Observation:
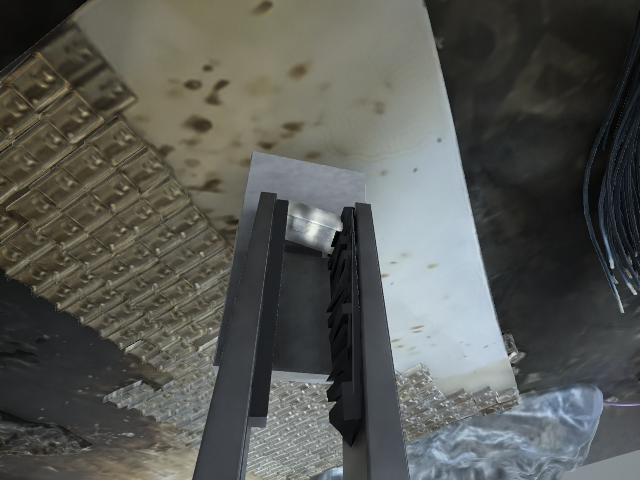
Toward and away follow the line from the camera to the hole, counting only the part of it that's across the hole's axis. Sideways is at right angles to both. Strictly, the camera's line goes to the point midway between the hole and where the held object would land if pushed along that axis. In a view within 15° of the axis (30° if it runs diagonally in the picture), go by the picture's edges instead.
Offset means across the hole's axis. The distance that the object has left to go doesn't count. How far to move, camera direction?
1.4 mm away from the camera.
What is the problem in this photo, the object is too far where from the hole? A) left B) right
B
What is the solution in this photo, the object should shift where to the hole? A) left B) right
A
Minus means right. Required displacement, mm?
1.8 mm
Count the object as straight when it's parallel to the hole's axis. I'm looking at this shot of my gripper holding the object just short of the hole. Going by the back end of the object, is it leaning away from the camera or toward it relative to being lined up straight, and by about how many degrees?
Away from the camera, 4°
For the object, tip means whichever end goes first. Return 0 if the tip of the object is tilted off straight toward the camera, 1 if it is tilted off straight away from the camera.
0
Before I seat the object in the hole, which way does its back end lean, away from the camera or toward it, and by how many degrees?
Away from the camera, by 4 degrees.
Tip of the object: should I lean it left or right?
Left.
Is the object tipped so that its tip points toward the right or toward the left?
Its tip points toward the right.
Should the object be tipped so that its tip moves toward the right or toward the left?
Its tip should move toward the left.
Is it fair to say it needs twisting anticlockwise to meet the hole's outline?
Yes
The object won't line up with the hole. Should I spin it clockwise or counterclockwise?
Spin it 15° counterclockwise.
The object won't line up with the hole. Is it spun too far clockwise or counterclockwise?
It's spun 15° too far clockwise.
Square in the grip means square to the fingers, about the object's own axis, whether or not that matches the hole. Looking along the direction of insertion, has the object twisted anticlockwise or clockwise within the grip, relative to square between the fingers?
clockwise
